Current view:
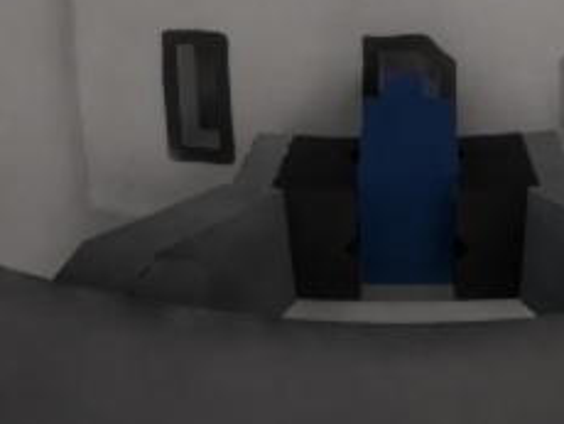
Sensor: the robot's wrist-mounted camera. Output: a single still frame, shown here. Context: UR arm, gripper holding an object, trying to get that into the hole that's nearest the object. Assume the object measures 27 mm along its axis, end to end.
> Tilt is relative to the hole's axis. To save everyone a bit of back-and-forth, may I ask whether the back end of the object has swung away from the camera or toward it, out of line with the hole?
Away

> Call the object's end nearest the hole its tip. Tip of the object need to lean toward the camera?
No

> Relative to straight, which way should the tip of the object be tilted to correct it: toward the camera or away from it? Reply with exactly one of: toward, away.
away
